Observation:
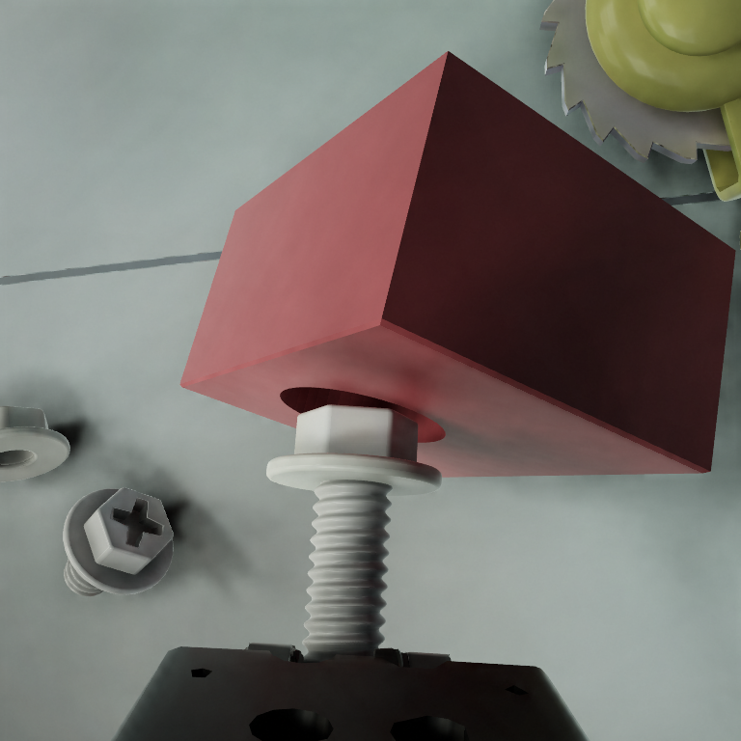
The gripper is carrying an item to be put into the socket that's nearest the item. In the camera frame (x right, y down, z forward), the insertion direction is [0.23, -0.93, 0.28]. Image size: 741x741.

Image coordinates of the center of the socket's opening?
(362, 416)
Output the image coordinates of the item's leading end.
(358, 415)
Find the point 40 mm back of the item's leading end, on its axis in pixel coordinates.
(344, 626)
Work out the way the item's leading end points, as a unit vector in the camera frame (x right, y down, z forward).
[0.06, -0.96, 0.27]
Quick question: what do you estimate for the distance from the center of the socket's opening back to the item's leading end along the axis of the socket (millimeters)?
2 mm
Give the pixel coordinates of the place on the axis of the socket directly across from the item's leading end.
(359, 426)
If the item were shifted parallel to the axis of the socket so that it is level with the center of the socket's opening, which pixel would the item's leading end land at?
(360, 405)
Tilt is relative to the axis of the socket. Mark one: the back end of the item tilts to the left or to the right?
right
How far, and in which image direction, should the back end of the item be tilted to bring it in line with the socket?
10° to the left
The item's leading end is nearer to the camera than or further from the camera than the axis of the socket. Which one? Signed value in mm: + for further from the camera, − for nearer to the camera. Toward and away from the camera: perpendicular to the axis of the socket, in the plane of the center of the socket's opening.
-9
